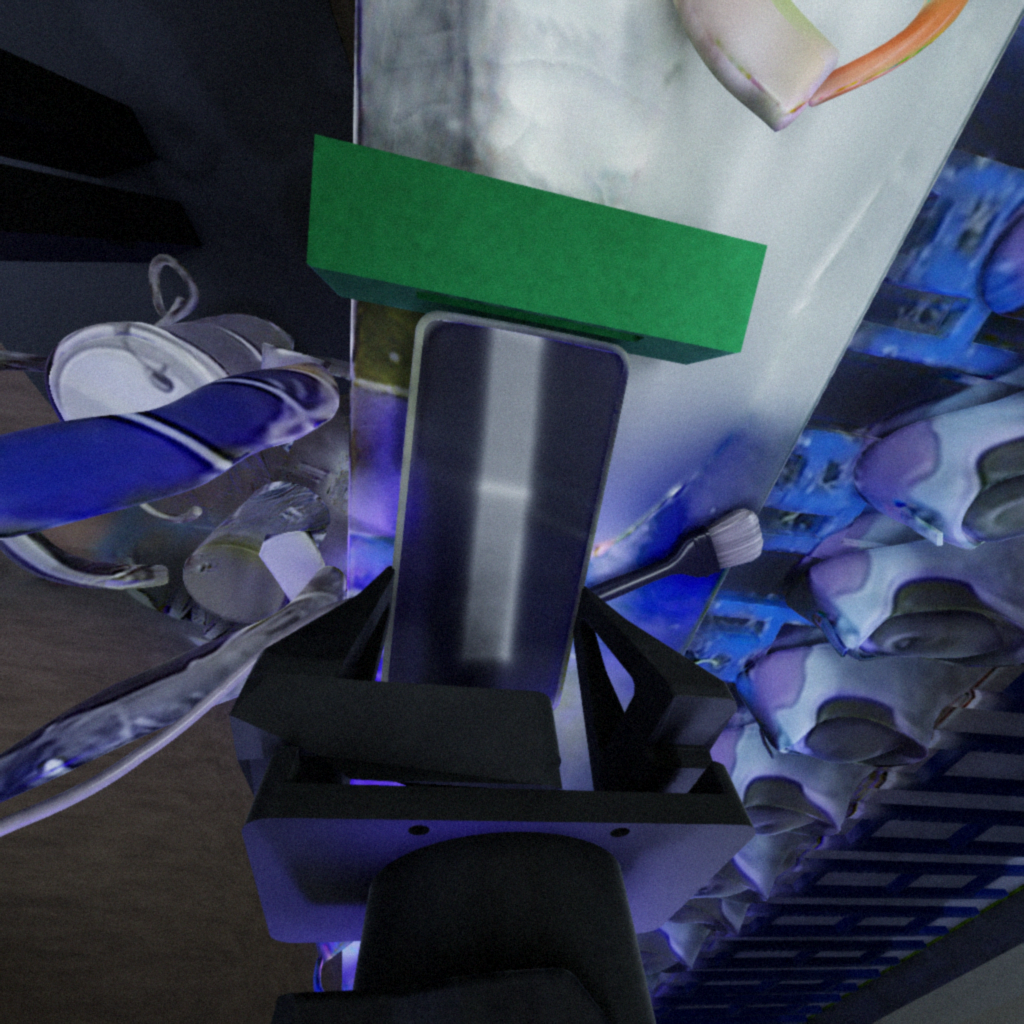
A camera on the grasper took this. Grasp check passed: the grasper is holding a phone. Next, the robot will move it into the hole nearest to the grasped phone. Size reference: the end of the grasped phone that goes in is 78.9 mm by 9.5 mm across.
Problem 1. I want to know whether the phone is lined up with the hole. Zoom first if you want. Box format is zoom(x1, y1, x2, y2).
zoom(80, 220, 710, 850)
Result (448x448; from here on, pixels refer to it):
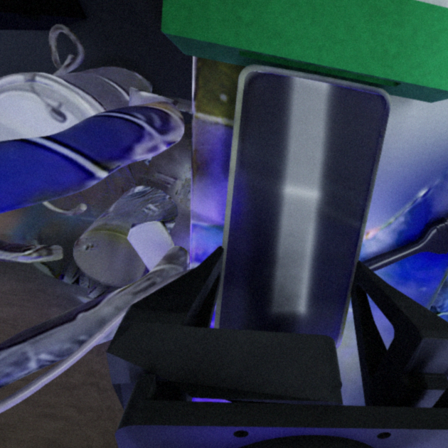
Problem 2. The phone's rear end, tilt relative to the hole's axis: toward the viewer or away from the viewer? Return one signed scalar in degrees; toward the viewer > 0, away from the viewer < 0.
-3
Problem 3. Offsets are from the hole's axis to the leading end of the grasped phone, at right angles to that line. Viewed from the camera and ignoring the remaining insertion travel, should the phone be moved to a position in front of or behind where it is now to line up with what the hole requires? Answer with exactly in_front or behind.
in_front
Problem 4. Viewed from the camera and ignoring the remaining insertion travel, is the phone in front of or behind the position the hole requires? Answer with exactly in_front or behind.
behind
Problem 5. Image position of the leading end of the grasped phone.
x=319, y=76
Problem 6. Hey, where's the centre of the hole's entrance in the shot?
x=321, y=69
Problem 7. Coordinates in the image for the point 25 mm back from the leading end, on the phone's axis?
x=311, y=126
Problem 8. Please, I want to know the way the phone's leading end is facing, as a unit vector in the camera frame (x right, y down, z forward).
[0.16, -0.96, -0.24]
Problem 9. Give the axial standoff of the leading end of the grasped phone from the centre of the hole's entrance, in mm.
1.9
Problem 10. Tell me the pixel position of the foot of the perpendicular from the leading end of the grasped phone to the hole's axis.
x=320, y=73
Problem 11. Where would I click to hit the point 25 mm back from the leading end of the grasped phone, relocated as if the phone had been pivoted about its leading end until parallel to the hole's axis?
x=311, y=126
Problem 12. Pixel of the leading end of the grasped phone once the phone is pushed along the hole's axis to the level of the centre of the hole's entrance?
x=320, y=72
